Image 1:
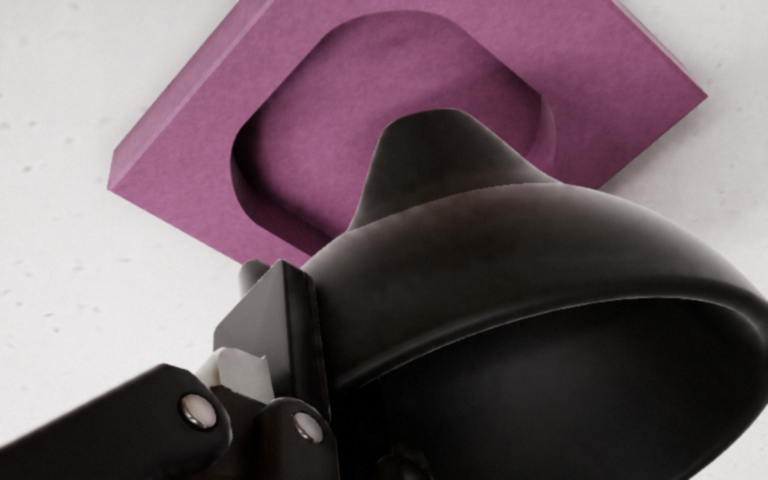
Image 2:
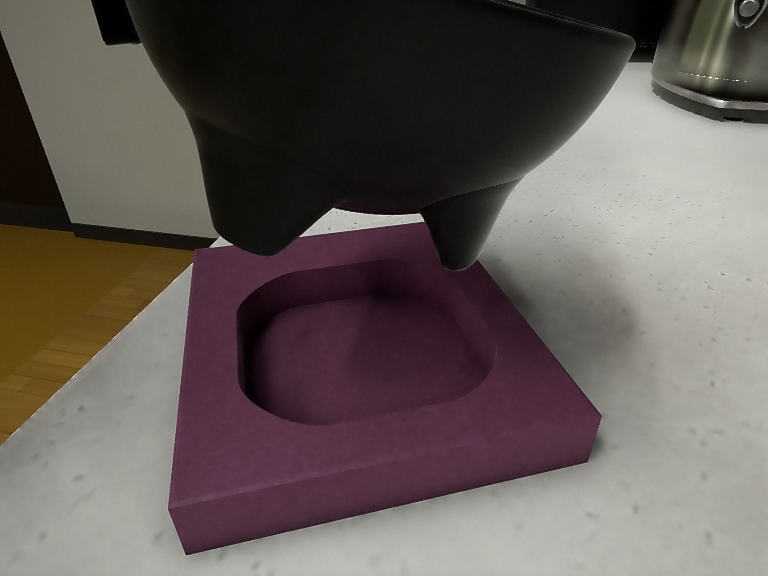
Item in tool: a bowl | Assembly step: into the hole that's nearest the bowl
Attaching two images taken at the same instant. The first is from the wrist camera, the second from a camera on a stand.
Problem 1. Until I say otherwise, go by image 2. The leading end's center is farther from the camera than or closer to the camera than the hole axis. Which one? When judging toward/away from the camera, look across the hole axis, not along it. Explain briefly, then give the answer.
Image 2: leading end at (340, 203), hole at (360, 325)
Image 1: leading end at (418, 245), hole at (395, 162)
Let g be the gap along the axis, d the offset away from image 2's camera, and s the offset to the right in image 2
s ≈ -4.6 mm
In image 2 it looks 37.1 mm out along the axis: 0.8 g + 0.61 d + 0.01 s = 37.1
In image 1 it looks 0.8 mm across the axis (right is positive): 0.9 d + 0.44 s = 0.8
Solving: g = 44.0 mm, d = 3.1 mm
Answer: farther
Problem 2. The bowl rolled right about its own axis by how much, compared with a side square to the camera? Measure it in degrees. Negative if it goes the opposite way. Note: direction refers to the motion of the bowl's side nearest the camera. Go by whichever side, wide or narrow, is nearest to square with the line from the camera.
15
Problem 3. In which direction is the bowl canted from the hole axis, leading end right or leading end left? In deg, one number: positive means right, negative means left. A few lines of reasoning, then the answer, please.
Leading end at (340, 203)
50 mm back along its center line: (376, 26)
If it were straight, that would be at (329, 20)
The difference has a component of 47.2 px right
At about 3.94 px/mm, that's 47.2 / 3.94 = 12.0 mm
Its rear end leans asin(12.0 / 50) = 14° that way, so its leading end points left
Answer: -14
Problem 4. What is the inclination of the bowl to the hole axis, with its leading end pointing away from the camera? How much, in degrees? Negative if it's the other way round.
0
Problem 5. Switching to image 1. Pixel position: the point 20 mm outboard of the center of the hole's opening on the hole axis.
(405, 204)
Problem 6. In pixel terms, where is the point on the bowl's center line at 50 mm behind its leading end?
(488, 419)
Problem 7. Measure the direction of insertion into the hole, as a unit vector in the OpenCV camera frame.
[-0.12, -0.63, 0.77]
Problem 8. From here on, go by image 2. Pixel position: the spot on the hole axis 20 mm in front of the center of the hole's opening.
(358, 276)
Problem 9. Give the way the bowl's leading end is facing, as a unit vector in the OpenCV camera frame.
[-0.23, 0.83, 0.51]
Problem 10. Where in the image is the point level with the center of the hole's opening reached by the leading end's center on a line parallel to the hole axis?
(347, 320)
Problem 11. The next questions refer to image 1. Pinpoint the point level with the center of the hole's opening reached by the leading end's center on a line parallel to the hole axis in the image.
(394, 146)
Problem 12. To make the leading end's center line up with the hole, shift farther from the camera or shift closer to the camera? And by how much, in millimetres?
farther, 5.6 mm
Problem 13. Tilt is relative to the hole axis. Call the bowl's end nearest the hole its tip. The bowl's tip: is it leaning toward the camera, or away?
toward
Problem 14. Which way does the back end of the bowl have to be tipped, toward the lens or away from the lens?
Toward the lens
